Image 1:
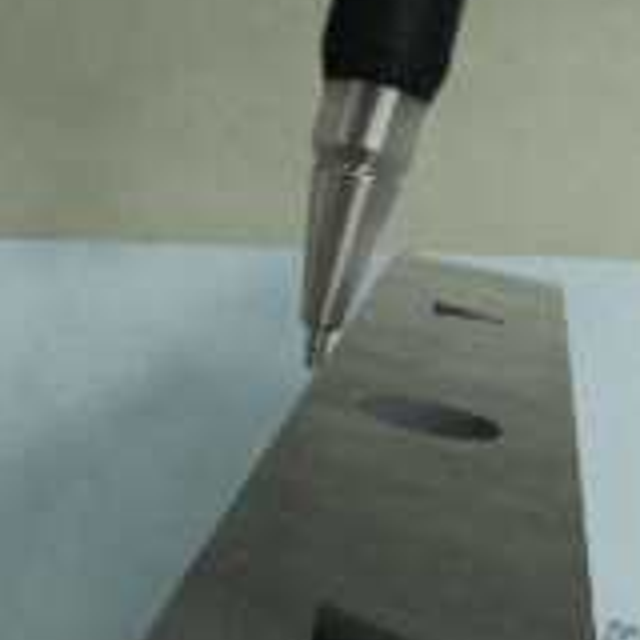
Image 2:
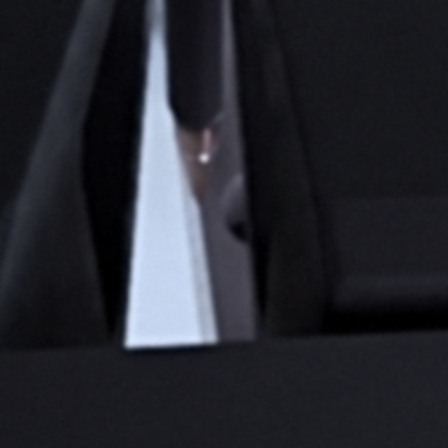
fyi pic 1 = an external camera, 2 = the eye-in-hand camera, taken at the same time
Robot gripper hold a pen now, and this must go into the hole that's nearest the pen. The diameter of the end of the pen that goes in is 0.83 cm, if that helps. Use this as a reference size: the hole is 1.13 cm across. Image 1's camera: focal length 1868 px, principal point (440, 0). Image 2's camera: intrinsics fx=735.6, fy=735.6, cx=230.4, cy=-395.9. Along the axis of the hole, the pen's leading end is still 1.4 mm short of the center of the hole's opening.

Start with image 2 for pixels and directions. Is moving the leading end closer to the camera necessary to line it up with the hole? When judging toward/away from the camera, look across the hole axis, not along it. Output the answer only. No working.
No

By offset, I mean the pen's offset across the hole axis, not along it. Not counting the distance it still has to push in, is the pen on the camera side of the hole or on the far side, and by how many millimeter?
On the camera side, 0.8 mm.

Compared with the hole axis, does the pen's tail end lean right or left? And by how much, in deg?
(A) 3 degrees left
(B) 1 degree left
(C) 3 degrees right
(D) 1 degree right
A

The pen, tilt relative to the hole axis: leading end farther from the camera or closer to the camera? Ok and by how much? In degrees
Closer, 13 degrees

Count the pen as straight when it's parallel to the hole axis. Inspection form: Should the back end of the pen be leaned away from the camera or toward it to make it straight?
The back end should be leaned 13° toward the camera.
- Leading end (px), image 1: (309, 368)
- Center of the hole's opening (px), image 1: (429, 417)
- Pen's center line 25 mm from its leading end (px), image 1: (384, 58)
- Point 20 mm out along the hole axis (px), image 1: (482, 158)
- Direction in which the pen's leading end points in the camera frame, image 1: [-0.22, 0.95, -0.23]
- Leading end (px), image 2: (198, 204)
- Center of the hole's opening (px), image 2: (252, 206)
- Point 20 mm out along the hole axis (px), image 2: (257, 149)
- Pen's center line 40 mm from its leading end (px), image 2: (194, 25)
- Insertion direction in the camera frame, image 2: [-0.03, 0.88, 0.47]
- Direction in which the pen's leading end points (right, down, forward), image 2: [0.00, 0.96, 0.26]
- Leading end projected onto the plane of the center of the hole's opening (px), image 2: (198, 207)
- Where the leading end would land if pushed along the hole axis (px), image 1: (306, 385)

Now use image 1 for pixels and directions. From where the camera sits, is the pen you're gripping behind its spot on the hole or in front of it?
Behind
